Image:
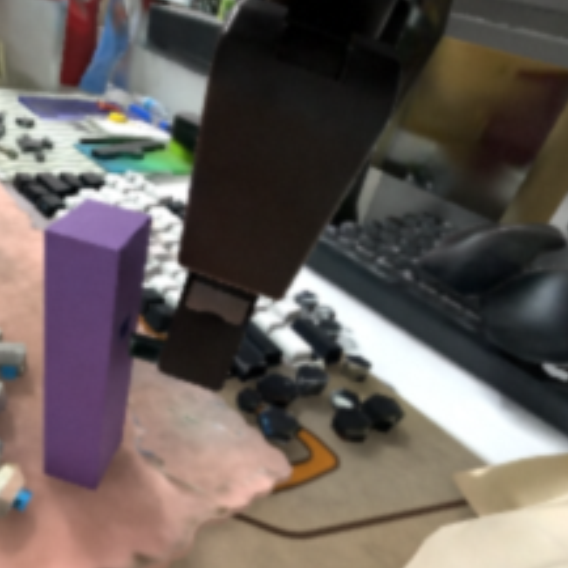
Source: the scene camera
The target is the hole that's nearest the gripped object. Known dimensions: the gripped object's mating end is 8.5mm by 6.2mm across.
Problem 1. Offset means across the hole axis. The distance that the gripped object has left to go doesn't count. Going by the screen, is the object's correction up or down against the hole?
The correction is up on the screen.
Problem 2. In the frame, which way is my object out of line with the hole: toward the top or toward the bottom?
bottom
